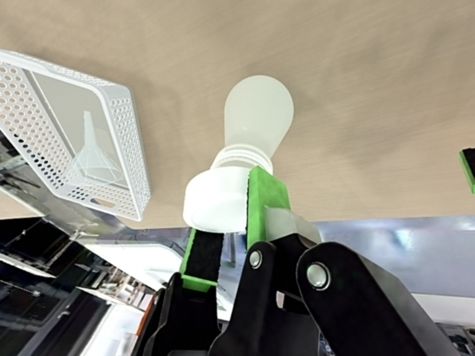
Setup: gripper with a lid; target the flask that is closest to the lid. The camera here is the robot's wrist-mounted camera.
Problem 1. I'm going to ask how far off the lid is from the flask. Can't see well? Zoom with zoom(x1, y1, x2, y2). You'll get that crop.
zoom(150, 100, 290, 240)
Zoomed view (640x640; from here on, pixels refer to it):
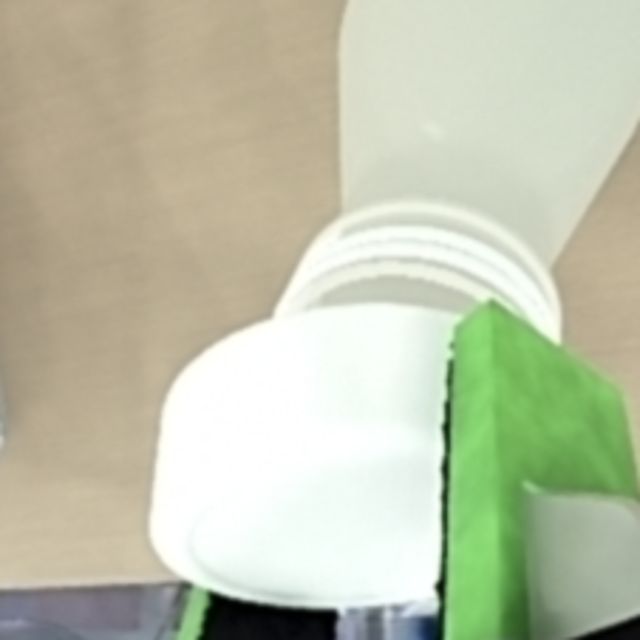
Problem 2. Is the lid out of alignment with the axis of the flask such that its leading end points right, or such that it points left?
Left
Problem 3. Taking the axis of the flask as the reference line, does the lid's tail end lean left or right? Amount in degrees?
Right, 18°
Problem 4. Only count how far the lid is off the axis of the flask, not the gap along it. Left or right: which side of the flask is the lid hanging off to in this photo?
left
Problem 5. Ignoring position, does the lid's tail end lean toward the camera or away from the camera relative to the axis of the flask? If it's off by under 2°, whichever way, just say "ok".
Away
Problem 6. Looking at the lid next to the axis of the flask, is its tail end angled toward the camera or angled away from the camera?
Away
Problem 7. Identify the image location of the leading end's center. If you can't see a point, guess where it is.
(360, 422)
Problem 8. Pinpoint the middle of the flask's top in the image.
(404, 382)
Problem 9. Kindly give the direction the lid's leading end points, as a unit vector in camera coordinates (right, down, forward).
[-0.09, -0.80, 0.59]
